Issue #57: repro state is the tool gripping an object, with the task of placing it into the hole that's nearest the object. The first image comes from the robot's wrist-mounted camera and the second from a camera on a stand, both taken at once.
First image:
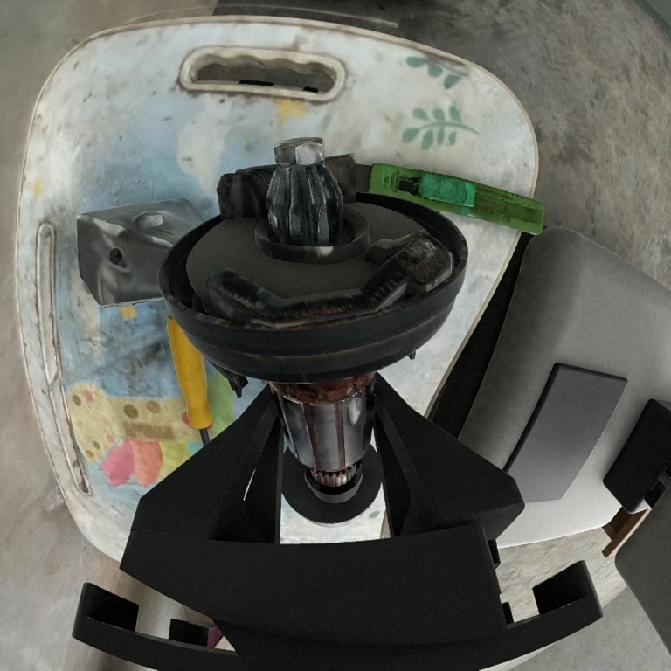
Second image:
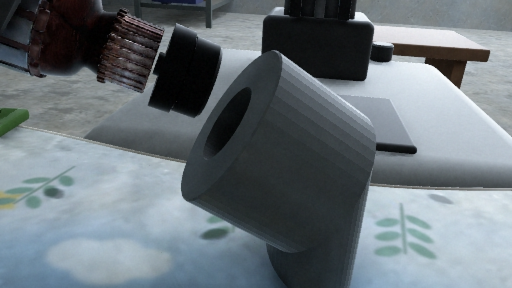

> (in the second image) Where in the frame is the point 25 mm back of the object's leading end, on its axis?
(137, 55)
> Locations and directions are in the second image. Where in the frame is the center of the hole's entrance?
(226, 122)
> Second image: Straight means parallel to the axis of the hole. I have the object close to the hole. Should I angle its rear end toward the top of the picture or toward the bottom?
Top
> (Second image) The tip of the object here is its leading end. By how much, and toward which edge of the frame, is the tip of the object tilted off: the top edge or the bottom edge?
12.2° toward the top edge
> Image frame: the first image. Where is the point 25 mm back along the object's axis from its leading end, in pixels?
(332, 461)
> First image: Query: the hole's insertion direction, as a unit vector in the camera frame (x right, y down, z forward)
[0.02, 0.60, 0.80]
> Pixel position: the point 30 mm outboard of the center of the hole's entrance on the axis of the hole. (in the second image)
(151, 75)
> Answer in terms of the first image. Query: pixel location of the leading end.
(335, 481)
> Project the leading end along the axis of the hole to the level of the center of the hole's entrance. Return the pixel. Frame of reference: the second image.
(238, 102)
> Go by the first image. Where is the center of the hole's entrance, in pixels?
(330, 472)
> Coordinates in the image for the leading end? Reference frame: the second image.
(209, 83)
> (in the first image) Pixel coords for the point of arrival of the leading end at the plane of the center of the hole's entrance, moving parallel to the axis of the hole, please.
(335, 485)
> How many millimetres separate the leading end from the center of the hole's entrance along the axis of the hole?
12.4 mm
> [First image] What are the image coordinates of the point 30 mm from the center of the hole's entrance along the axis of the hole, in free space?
(327, 459)
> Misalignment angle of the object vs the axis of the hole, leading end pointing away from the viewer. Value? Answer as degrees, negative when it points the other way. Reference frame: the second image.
-2.7
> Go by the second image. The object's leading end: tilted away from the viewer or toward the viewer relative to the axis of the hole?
Toward
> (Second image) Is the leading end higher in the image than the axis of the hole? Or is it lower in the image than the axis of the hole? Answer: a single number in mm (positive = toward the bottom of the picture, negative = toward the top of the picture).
-8.4
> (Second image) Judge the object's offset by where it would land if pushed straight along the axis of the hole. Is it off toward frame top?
Yes
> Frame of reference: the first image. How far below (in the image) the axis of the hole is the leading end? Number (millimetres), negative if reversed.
+7.8
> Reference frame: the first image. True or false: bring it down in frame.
False
